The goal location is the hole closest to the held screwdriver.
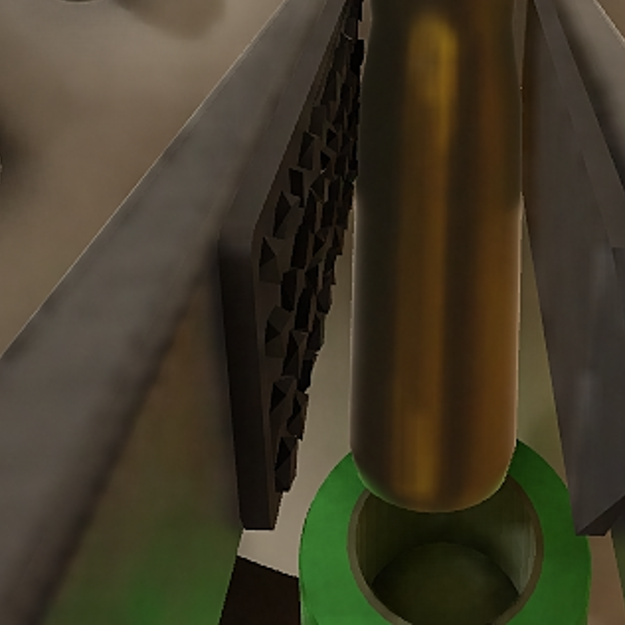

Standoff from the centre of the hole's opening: 4.1 mm
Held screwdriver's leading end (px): [430, 476]
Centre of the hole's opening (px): [444, 533]

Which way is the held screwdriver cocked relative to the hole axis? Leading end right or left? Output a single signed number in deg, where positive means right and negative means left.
0

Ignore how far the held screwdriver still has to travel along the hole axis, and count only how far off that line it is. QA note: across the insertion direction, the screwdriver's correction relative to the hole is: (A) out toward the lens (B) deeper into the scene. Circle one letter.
A
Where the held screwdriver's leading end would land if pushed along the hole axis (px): [430, 502]
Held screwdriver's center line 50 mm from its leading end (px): [440, 62]

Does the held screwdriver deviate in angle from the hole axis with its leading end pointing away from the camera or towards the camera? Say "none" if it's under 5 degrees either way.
Towards

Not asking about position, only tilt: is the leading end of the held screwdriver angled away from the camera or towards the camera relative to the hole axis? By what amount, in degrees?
Towards, 16 degrees

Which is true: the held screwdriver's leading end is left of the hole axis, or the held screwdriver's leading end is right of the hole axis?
Left
